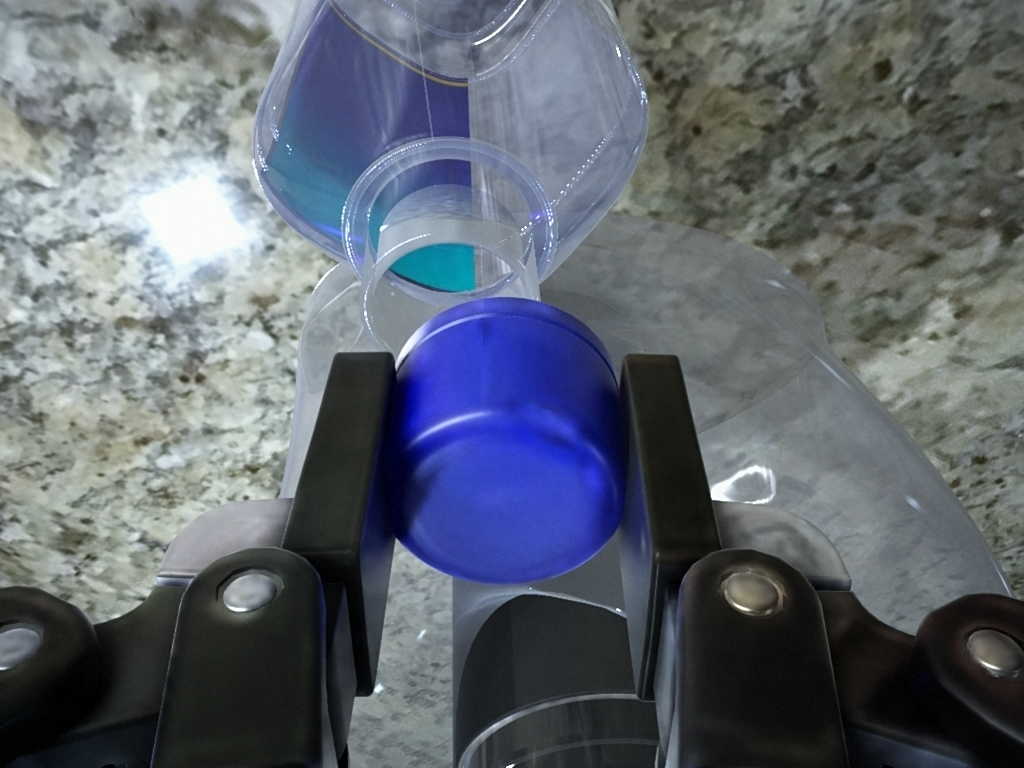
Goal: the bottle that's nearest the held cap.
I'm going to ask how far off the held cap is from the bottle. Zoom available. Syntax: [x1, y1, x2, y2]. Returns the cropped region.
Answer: [250, 70, 720, 540]
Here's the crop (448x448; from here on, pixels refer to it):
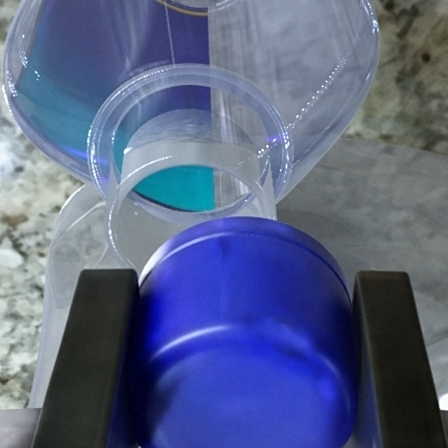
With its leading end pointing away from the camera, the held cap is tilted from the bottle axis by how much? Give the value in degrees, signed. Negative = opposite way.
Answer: 4
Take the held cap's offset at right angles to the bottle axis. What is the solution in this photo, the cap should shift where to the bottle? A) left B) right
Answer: A
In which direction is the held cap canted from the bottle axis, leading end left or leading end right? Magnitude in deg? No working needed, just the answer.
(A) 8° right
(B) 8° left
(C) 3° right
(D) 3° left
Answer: C
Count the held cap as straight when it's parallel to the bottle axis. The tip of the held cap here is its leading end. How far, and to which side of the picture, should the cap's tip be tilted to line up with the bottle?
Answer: 3° to the left
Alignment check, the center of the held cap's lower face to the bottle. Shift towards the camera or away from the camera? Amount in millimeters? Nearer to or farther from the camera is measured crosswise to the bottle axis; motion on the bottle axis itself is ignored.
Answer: towards, 7.2 mm
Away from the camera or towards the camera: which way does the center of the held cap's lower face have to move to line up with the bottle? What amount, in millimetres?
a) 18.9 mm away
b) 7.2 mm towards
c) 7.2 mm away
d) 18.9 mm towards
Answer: b
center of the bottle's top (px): (191, 228)
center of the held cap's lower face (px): (243, 307)
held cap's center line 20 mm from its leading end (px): (241, 401)
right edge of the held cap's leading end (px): (350, 306)
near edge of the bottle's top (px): (186, 153)
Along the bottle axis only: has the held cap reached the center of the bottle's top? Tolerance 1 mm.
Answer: no
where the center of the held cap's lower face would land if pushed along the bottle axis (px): (240, 266)
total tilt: 5°
